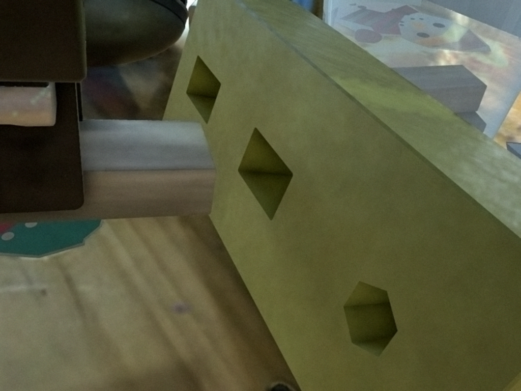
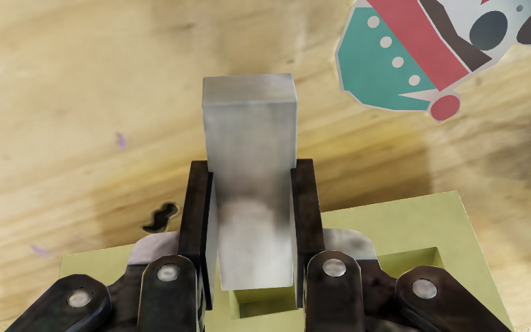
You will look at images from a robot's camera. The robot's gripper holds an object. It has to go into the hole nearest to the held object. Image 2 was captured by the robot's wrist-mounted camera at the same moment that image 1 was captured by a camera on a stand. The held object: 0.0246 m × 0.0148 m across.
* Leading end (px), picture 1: (205, 166)
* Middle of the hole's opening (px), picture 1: (263, 172)
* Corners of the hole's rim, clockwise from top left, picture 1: (255, 126), (293, 174), (271, 221), (237, 170)
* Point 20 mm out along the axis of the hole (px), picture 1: (201, 166)
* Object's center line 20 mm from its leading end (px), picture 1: (130, 167)
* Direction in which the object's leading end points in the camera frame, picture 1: [0.95, -0.03, 0.32]
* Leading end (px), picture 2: (256, 272)
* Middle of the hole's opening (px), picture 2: (263, 294)
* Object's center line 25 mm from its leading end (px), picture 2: (254, 222)
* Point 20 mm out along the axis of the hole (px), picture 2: (255, 270)
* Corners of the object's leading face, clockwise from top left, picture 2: (221, 258), (288, 254), (292, 287), (221, 291)
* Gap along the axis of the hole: 19 mm
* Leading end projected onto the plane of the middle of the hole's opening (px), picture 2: (263, 294)
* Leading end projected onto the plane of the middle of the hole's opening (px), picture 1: (262, 171)
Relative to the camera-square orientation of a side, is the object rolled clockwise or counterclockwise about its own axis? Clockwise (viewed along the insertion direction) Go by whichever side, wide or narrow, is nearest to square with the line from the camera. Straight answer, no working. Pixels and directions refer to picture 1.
Clockwise
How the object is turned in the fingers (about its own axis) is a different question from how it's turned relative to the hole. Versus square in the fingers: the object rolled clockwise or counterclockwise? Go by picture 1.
Counterclockwise
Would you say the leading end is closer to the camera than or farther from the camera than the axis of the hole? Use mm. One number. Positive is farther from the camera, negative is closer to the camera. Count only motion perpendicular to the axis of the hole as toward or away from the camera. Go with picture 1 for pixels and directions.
0
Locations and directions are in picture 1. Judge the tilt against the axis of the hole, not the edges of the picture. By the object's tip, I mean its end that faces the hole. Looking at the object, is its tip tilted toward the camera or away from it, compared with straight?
toward
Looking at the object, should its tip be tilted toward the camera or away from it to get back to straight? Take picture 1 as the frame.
away
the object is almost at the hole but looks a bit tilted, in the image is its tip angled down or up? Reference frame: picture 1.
its tip is angled up.
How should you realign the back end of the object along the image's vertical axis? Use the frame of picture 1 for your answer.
Tilt it up
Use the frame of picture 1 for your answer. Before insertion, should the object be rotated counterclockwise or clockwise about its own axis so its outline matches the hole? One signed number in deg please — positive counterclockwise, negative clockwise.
+1
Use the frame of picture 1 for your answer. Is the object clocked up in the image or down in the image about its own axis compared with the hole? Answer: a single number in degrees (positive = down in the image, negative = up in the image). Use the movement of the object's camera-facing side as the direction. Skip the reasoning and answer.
+1
